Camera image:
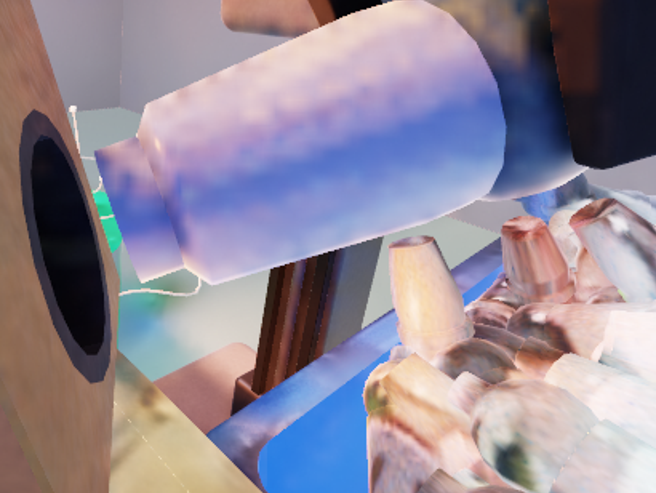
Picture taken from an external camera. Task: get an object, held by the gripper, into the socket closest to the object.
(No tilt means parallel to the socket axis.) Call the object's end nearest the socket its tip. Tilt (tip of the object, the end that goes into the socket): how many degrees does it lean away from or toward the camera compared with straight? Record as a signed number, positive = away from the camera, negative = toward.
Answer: -5.0°
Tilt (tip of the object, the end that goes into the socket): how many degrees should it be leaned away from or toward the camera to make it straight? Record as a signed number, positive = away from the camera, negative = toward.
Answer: 5.0°
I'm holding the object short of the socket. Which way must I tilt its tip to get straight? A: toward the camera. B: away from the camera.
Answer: B
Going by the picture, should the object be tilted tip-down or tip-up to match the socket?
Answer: tip-up
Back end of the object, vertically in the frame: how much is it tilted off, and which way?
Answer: 6.2°, up
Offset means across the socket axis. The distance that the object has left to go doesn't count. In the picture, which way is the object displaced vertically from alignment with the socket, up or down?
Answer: Up
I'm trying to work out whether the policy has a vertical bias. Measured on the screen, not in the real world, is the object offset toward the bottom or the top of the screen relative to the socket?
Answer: Top
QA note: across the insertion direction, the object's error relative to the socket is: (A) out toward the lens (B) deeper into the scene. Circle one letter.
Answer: B
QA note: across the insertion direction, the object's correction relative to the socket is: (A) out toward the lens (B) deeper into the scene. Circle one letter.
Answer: A
